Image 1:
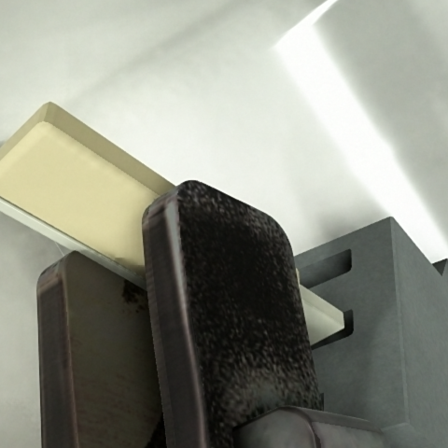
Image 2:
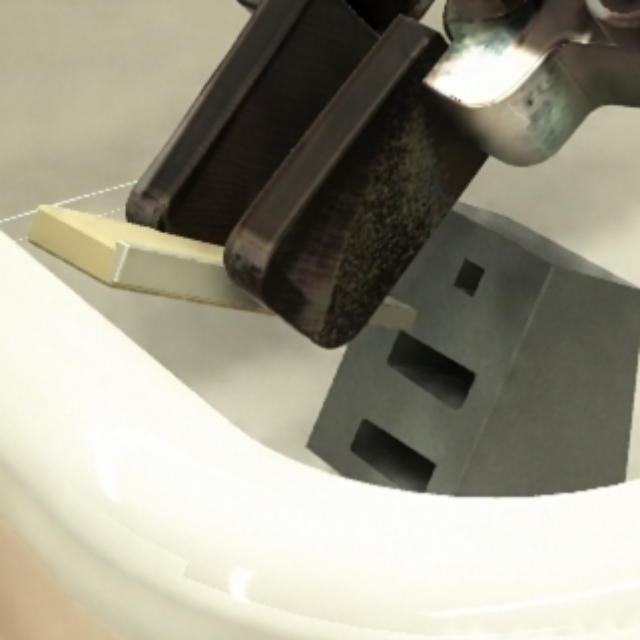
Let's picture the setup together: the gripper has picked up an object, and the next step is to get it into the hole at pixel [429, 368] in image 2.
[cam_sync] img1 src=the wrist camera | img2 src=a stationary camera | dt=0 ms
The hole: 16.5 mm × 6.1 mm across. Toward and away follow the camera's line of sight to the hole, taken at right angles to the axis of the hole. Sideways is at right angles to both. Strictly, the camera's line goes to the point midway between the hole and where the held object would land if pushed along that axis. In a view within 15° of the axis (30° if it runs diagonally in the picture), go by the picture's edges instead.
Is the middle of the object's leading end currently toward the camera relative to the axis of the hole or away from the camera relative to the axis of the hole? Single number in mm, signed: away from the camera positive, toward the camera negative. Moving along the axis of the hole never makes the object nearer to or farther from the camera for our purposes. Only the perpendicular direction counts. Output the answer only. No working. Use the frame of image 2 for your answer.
4

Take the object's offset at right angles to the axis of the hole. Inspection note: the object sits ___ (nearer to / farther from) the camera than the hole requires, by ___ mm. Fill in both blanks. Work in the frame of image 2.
Farther from, 4 mm

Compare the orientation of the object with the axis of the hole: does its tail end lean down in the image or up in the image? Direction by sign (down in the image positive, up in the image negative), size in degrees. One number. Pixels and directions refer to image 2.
1

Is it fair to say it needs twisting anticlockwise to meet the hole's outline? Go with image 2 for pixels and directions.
No

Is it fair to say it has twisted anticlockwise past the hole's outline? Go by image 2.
Yes

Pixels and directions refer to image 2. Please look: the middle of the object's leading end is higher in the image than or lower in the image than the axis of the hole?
Higher

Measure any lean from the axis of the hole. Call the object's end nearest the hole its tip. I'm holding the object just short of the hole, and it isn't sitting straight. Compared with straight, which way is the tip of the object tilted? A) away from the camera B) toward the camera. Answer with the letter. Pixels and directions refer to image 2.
A

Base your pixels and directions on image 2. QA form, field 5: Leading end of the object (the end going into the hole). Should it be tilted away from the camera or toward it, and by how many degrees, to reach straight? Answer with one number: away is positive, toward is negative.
-8°

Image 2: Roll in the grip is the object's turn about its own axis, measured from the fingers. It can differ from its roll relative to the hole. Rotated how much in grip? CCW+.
+3°

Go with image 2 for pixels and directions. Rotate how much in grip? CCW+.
-3°
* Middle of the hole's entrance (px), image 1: (313,336)
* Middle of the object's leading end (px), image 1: (316,335)
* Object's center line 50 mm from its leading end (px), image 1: (49,172)
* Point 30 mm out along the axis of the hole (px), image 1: (207,244)
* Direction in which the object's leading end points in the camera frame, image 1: [0.67, 0.45, 0.59]
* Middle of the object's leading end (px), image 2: (383,305)
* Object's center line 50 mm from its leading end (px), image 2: (114,251)
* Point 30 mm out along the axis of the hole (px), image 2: (269,341)
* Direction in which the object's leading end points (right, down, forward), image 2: [0.52, 0.07, 0.85]
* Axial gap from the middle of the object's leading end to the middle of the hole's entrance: 8 mm
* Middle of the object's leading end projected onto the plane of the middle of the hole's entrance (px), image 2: (421,313)
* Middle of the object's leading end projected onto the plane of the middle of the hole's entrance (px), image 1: (341,356)

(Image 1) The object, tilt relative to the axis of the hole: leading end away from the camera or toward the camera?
Toward
